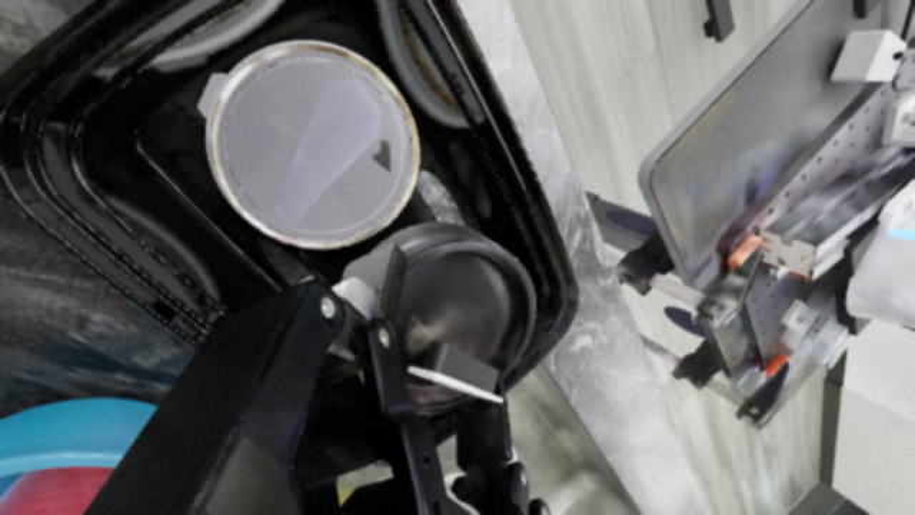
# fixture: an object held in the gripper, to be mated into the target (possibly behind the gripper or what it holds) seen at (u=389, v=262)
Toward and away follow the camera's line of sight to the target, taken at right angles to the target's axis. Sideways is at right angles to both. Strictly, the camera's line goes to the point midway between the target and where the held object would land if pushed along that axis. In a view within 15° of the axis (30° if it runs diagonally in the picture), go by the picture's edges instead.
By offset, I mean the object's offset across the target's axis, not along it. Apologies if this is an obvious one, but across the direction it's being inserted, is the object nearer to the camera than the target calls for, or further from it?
further
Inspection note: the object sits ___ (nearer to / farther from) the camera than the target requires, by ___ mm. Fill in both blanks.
Farther from, 25.0 mm
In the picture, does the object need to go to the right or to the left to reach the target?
It needs to go to the left.
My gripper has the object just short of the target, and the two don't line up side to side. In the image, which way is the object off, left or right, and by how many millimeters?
Right, 3.1 mm
